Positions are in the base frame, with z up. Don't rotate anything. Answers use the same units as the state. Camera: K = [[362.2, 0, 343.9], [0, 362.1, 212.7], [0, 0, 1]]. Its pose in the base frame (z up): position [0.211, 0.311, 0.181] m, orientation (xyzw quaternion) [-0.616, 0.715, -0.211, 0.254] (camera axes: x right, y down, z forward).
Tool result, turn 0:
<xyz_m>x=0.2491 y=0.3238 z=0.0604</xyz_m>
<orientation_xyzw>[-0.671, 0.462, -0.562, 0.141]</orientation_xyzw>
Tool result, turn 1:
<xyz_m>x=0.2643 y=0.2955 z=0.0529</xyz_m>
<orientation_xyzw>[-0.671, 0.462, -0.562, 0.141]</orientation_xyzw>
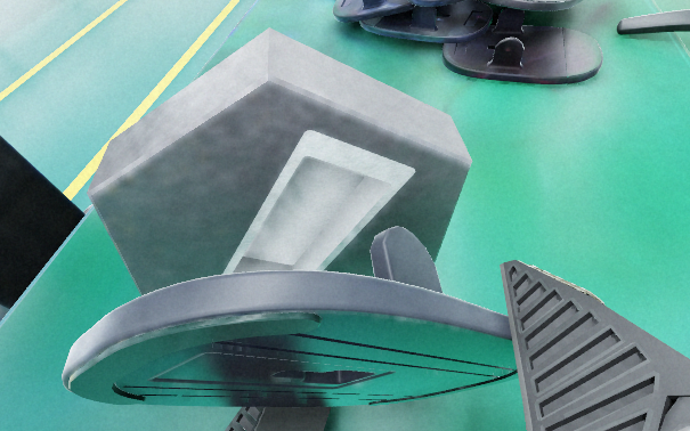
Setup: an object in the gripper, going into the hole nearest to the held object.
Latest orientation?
[-0.671, 0.462, -0.562, 0.141]
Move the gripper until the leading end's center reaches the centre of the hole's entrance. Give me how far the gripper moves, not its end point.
x=0.0143 y=0.0067 z=-0.0020
